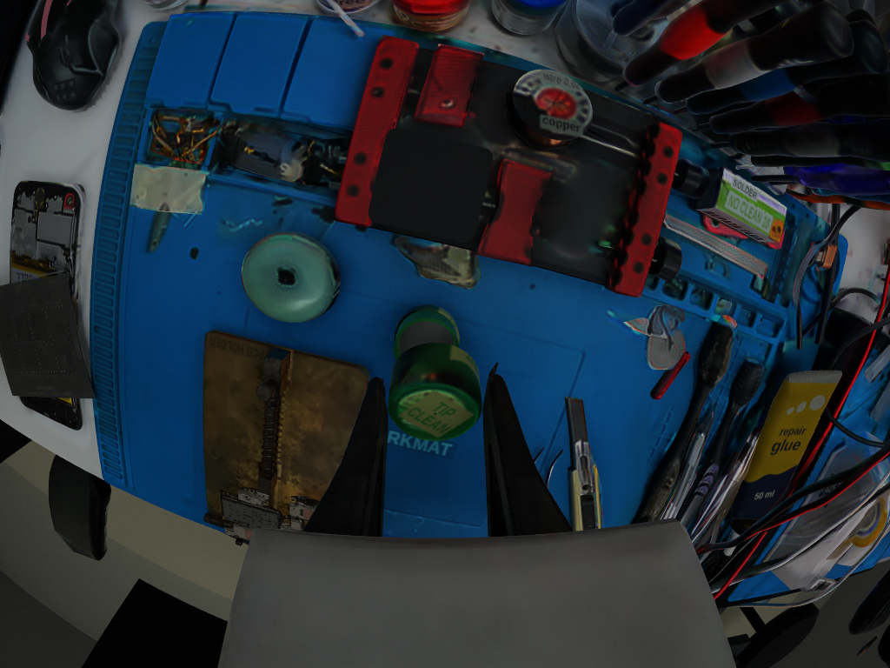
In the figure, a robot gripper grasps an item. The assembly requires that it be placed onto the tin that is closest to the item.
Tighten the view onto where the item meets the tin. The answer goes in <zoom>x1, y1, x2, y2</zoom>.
<zoom>360, 290, 510, 440</zoom>
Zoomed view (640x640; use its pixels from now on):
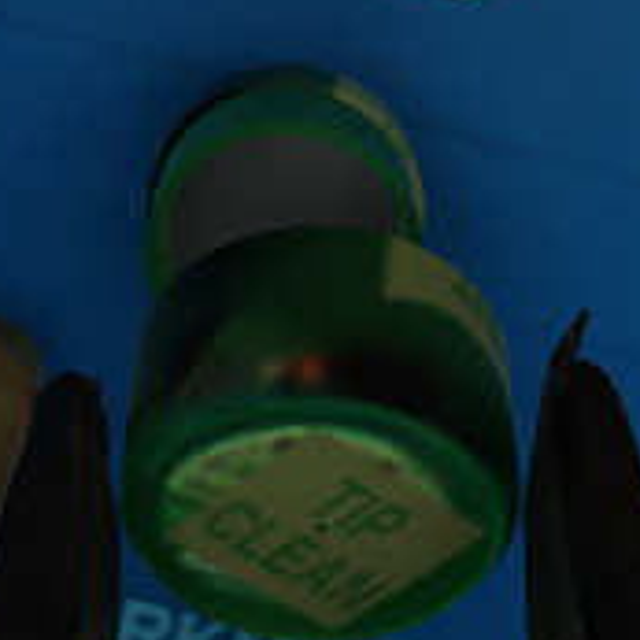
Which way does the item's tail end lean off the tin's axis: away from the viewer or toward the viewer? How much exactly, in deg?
away, 20°
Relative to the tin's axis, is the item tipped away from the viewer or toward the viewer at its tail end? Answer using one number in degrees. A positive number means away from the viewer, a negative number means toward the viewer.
20
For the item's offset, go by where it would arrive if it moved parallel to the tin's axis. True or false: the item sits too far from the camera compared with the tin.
True
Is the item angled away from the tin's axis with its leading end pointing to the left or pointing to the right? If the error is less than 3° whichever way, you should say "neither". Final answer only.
neither
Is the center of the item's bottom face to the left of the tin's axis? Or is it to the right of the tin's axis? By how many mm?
right, 3.3 mm
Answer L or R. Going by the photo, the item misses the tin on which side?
R
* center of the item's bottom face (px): (320, 374)
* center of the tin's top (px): (283, 255)
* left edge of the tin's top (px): (142, 254)
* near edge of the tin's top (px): (284, 118)
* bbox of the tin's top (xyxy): [143, 119, 423, 386]
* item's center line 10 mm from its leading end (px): (320, 461)
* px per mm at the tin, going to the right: 10.7
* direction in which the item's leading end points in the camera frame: [-0.02, -0.58, 0.81]
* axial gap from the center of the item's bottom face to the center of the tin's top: 26.6 mm
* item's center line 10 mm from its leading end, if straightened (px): (321, 422)
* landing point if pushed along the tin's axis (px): (318, 271)
